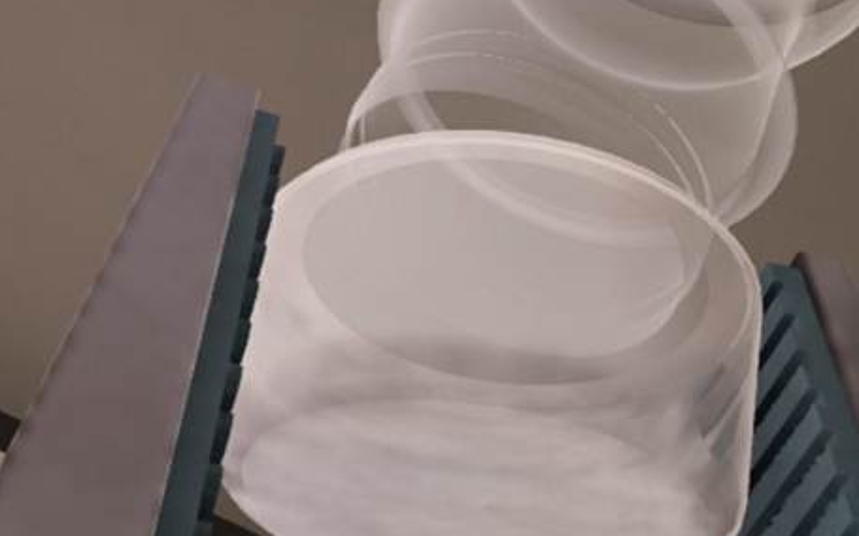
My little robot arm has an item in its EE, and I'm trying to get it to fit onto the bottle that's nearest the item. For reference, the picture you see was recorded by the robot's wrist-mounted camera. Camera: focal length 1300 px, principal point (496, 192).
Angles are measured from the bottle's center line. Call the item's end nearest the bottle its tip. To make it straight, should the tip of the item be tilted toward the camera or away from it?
The tip should be tilted 2° away from the camera.
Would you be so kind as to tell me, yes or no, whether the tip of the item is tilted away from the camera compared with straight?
No
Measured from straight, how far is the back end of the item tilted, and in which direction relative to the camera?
2°, away from the camera
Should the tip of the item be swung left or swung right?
It should be swung right.
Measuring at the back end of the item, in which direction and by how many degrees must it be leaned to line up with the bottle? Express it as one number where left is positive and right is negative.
+15°
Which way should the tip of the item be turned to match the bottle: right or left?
Right
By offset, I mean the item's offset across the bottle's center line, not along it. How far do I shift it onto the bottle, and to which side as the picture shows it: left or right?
2 mm to the left
